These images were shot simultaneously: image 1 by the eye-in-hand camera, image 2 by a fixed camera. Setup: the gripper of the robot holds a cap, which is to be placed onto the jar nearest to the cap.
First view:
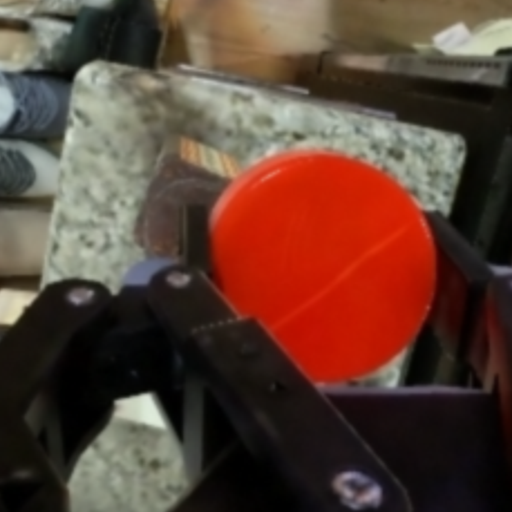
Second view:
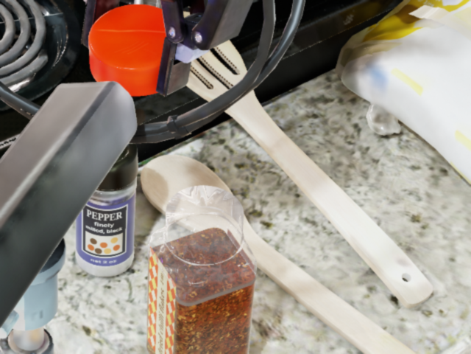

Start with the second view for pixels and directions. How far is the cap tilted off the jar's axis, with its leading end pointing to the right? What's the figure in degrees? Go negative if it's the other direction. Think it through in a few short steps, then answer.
Leading end at (138, 63)
20 mm back along its center line: (136, 38)
If it were straight, that would be at (139, 36)
The difference has a component of 2.3 px to the left
At about 1.75 px/mm, that's 2.3 / 1.75 = 1.3 mm
Its back end leans asin(1.3 / 20) = 4° that way, so its leading end points to the right
=> 4
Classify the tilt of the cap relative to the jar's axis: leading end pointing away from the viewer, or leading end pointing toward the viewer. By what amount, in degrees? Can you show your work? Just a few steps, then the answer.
If it were straight, the cap would be seen about 51° from end-on
It's seen about 46° from end-on
Its back end leans 51 - 46 = 5° toward the viewer, so its leading end points away from the viewer
=> away, 5°
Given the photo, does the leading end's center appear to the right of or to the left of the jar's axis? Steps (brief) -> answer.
Leading end at (138, 63), jar at (205, 212)
Gap along the axis ≈ 126.9 mm
Pushed straight on, it lands at (132, 218)
Its miss has a component of 71.9 px to the left
Scale that way ≈ 1.57 px/mm
Offset = 71.9 / 1.57 = 45.8 mm
=> left
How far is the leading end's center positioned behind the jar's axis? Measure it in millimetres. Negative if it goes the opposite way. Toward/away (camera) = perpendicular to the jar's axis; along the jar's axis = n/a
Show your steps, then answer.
The second view: leading end at (138, 63), jar at (205, 212)
The first view: leading end at (305, 253), jar at (194, 241)
Let g be the gap along the axis, d the offset away from the second view's camera, and s the offset to the right in the second view
s ≈ -45.8 mm
In the second view it looks 83.6 mm out along the axis: 0.71 g + 0.7 d + 0.02 s = 83.6
In the first view it looks 29.9 mm across the axis (right is positive): 0.63 d - 0.78 s = 29.9
Solving: g = 128.2 mm, d = -9.2 mm
=> -9.2
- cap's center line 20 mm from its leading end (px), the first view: (320, 270)
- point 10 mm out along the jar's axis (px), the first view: (194, 247)
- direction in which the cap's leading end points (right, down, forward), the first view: [0.00, -0.07, 1.00]
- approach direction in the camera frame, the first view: [0.00, -0.18, 0.98]
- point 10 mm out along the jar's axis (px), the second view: (205, 201)
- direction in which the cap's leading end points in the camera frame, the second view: [0.00, 0.67, 0.74]
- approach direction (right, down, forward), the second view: [-0.07, 0.73, 0.68]
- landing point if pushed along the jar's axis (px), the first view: (257, 167)
